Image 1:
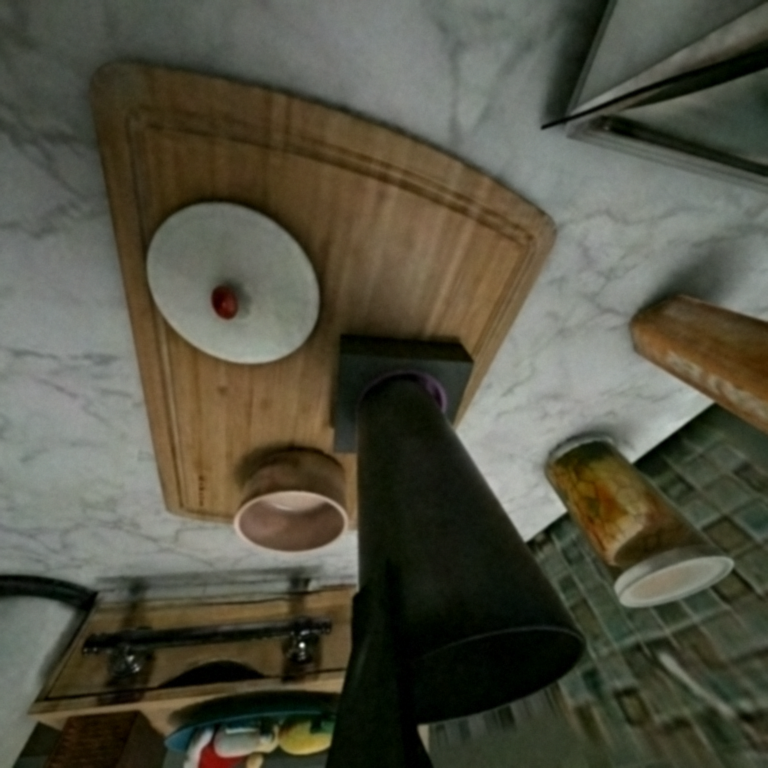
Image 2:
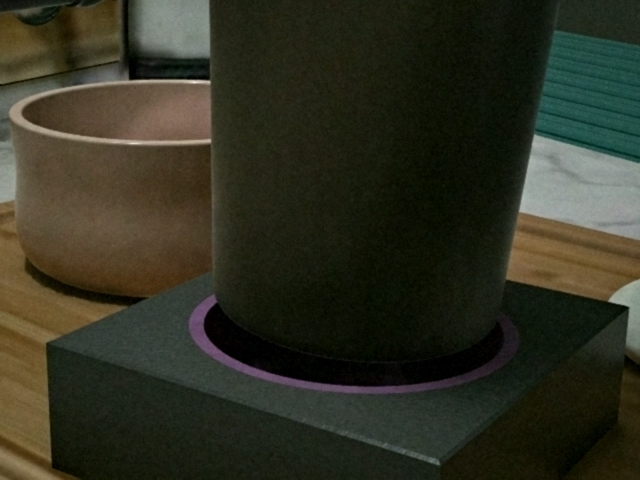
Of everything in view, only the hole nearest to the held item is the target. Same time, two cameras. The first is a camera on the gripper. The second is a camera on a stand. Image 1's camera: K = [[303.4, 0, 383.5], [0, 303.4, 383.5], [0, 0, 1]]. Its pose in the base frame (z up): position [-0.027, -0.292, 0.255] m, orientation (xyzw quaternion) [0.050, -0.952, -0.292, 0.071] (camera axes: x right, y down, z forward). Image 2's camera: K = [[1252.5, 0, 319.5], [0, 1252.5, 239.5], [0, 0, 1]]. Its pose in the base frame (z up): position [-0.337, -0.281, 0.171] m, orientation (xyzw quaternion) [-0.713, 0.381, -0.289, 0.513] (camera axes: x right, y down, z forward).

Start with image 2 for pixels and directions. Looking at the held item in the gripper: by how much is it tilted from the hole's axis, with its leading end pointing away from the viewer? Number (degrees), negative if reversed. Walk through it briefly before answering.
If it were straight, the held item would be seen about 69° from end-on
It's seen about 66° from end-on
Its tail end leans 69 - 66 = 3° toward the viewer, so its leading end points away from the viewer
Answer: 3
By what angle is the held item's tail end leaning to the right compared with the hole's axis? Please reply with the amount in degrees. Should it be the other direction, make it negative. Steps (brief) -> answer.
Leading end at (354, 302)
50 mm back along its center line: (370, 111)
If it were straight, that would be at (361, 107)
The difference has a component of 9.4 px to the right
At about 4.18 px/mm, that's 9.4 / 4.18 = 2.2 mm
Its tail end leans asin(2.2 / 50) = 3° that way, so its leading end points to the left
Answer: 3
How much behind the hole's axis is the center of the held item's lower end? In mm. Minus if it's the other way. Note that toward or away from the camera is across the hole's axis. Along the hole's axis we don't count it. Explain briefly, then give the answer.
Image 2: leading end at (354, 302), hole at (353, 325)
Image 1: leading end at (396, 415), hole at (401, 410)
Let g be the gap along the axis, d the offset away from image 2's camera, and s the offset to the right in image 2
s ≈ 0.2 mm
In image 2 it looks 5.8 mm out along the axis: 0.93 g + 0.37 d = 5.8
In image 1 it looks -5.0 mm across the axis (right is positive): -0.98 d - 0.18 s = -5.0
Solving: g = 4.2 mm, d = 5.1 mm
Answer: 5.1
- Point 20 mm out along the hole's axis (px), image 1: (405, 426)
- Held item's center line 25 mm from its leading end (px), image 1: (402, 434)
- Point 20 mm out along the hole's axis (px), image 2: (355, 249)
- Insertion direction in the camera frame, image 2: [-0.02, 0.95, 0.31]
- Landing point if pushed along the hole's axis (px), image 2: (354, 317)
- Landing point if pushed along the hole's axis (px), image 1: (395, 412)
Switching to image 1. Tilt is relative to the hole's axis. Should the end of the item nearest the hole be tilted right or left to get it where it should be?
right
